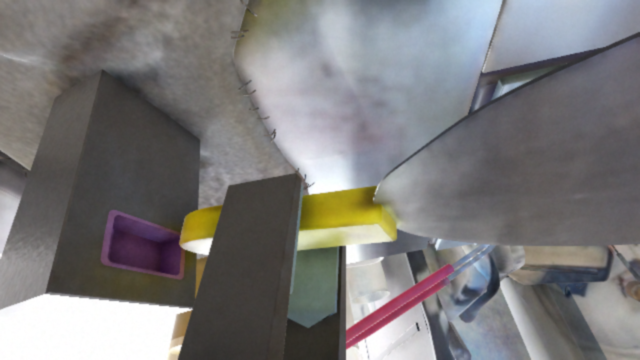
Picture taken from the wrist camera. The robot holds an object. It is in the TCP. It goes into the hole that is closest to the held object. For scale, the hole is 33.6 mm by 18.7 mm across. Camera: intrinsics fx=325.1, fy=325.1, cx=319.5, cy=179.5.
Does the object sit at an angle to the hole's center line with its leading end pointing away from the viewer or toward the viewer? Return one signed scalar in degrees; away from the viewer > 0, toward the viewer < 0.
6

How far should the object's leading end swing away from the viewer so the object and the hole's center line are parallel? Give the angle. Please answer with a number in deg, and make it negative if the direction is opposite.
-6

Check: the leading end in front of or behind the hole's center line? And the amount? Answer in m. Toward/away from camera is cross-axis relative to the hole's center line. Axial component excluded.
Behind, 0.0229 m

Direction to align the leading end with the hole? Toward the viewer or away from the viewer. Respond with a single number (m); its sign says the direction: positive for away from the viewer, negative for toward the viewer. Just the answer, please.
-0.0229

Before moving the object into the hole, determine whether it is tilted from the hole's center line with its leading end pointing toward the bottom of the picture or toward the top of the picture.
Up

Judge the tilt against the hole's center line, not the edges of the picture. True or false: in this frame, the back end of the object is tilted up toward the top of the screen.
False

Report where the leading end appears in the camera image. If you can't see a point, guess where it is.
(191, 237)

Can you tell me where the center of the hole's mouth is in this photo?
(149, 247)

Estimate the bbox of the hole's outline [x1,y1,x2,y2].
[106, 213, 182, 276]

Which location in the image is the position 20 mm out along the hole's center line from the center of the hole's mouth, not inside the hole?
(187, 233)

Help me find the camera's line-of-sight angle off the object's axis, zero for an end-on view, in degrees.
45°

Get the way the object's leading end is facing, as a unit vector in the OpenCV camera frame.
[-0.91, 0.15, 0.38]

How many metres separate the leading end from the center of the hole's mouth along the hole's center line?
0.0015 m

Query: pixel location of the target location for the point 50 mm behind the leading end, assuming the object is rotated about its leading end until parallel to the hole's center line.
(282, 204)

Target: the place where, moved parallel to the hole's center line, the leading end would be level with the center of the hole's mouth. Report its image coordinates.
(188, 238)
